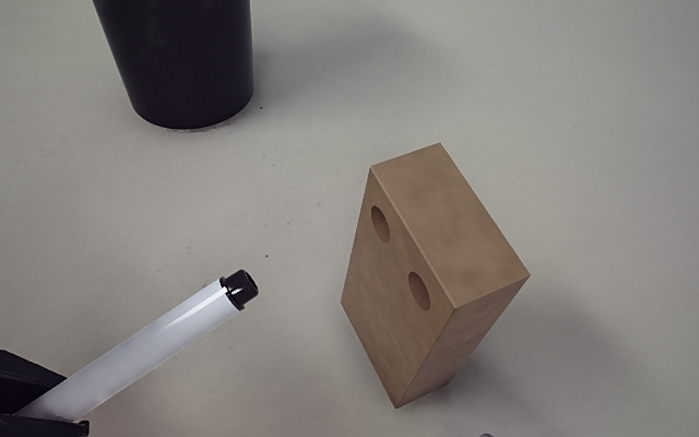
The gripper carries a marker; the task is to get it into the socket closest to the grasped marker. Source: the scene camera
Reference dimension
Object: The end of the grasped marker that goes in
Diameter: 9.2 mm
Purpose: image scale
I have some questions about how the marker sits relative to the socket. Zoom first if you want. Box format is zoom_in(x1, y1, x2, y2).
zoom_in(100, 27, 510, 437)
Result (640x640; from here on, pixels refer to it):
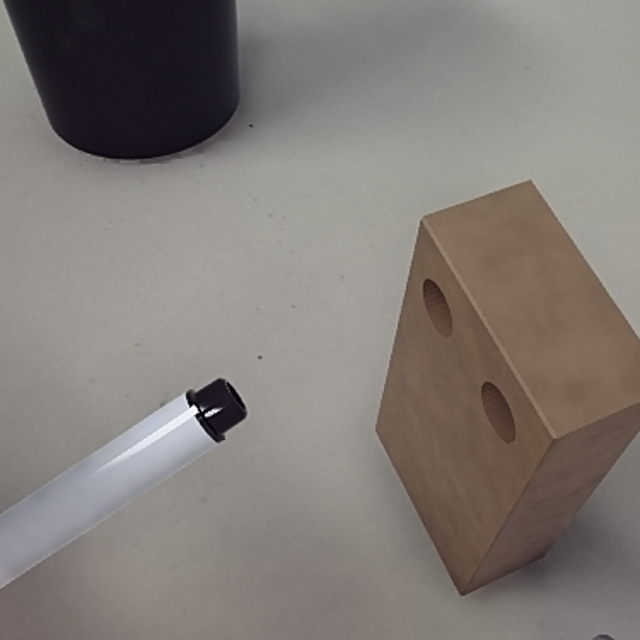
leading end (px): [236, 395]
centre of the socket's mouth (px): [437, 308]
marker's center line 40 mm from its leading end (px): [11, 544]
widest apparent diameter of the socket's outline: 62 px
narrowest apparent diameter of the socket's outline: 22 px
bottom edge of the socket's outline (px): [448, 337]
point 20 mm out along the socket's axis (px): [326, 350]
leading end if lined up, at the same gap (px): [229, 386]
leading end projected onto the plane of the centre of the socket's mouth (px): [448, 315]

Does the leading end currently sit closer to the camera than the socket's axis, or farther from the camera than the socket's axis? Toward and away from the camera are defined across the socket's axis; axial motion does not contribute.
closer

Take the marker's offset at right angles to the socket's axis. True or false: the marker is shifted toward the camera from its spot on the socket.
True

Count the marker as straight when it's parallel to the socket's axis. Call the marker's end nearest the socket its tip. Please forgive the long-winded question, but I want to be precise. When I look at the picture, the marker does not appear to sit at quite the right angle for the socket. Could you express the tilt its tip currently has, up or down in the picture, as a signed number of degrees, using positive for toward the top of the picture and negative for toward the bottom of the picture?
+13°

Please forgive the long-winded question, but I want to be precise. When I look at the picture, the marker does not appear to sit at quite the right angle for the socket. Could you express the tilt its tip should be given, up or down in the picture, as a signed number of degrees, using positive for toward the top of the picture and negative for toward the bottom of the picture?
-13°

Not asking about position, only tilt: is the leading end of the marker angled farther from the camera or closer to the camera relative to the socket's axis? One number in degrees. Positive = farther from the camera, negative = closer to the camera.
-18
